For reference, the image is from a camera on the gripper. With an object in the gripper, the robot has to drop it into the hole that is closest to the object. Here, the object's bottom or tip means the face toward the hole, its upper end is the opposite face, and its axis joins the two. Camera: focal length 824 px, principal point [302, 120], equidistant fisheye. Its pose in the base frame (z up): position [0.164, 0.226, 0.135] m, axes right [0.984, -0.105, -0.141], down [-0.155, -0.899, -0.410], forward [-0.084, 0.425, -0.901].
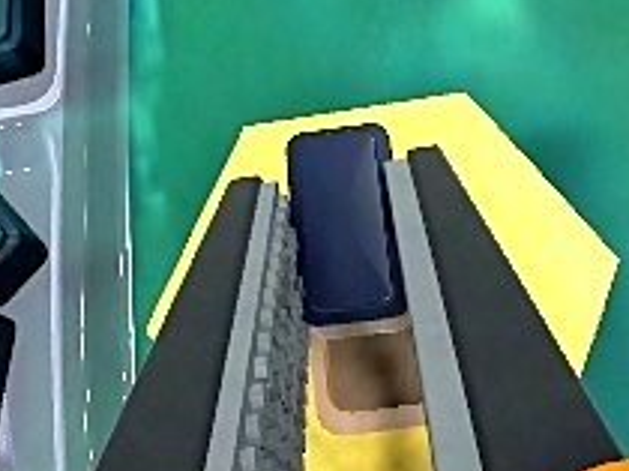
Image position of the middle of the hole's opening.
[381, 299]

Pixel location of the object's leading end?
[353, 242]

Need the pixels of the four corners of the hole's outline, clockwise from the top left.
[306, 207], [428, 188], [461, 396], [330, 415]

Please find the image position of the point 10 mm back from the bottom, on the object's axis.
[346, 223]

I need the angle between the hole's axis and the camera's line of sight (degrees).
12°

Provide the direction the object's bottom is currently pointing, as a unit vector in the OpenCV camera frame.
[0.16, 0.40, 0.90]

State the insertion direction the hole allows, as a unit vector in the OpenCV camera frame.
[0.14, 0.41, 0.90]

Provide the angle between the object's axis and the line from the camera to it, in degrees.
16°

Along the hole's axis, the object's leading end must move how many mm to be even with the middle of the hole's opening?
Unclear from nearly end-on: about 0 to 12 mm. A side view would settle it.

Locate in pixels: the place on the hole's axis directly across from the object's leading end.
[380, 297]

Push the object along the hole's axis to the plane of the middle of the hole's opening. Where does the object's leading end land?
[354, 245]

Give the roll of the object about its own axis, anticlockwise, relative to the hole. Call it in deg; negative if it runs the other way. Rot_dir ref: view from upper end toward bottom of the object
-1

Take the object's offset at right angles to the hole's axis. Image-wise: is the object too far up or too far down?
Too far up

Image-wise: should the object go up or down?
Down

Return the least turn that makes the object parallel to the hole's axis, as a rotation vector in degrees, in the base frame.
[0, 1, 0]

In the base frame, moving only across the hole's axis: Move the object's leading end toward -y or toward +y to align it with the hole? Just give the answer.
-y

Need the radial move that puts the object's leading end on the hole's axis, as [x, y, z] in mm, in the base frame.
[2.8, -8.5, 0.0]

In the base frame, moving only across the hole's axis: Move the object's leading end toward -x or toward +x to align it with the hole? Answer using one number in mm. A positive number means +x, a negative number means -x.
2.8
